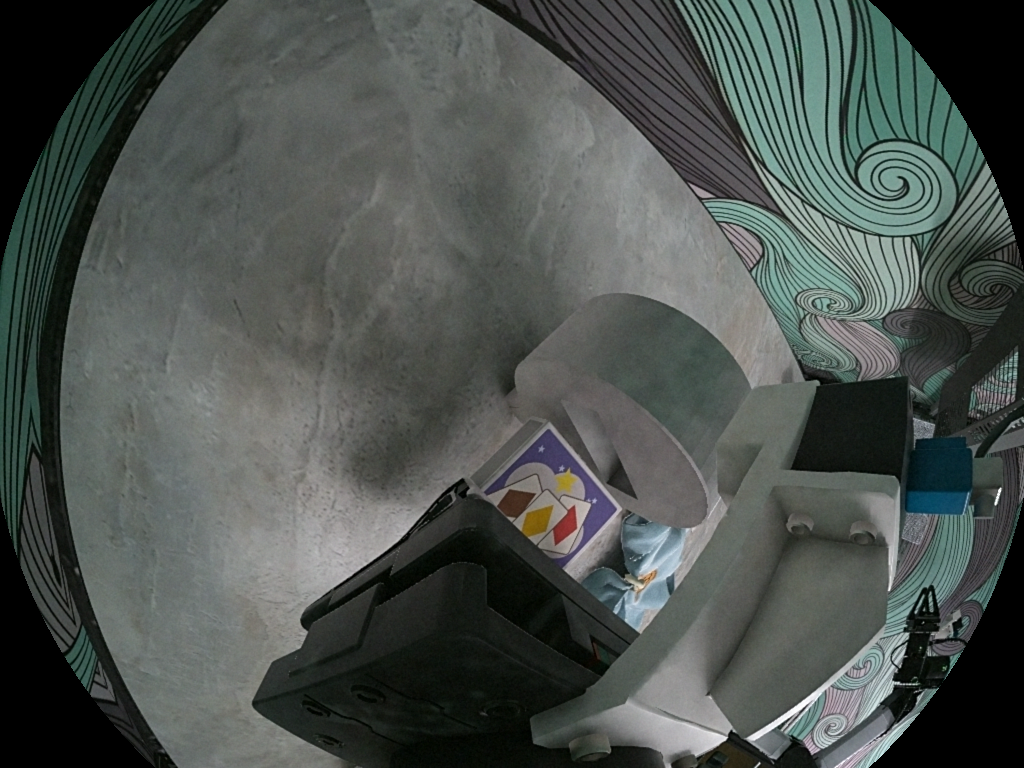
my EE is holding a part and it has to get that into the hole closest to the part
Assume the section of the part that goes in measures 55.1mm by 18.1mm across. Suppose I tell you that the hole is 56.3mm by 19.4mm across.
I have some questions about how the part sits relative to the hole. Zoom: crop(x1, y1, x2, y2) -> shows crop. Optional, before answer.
crop(460, 300, 700, 540)
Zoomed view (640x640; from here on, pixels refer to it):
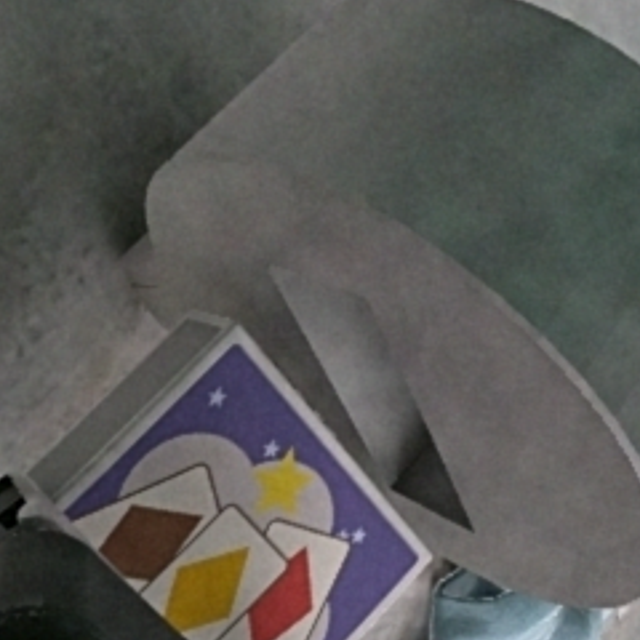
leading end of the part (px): (319, 435)
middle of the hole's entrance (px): (381, 410)
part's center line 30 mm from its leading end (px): (187, 570)
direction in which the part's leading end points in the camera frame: [0.71, -0.67, 0.23]
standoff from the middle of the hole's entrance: 4.9 mm
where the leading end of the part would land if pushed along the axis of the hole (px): (338, 413)

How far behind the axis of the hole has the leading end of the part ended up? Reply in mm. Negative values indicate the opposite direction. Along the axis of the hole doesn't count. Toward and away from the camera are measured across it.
14.0

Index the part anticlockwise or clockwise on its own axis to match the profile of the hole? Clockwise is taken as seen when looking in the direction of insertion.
clockwise

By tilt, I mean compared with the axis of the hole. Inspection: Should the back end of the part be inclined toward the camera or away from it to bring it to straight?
The back end should be inclined 4.2° toward the camera.

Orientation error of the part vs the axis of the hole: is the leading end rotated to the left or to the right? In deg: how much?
right, 2.0°

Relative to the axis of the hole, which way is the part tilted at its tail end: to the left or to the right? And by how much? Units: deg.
left, 2.0°

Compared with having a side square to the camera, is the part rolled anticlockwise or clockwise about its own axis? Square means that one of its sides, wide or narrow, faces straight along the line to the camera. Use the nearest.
clockwise
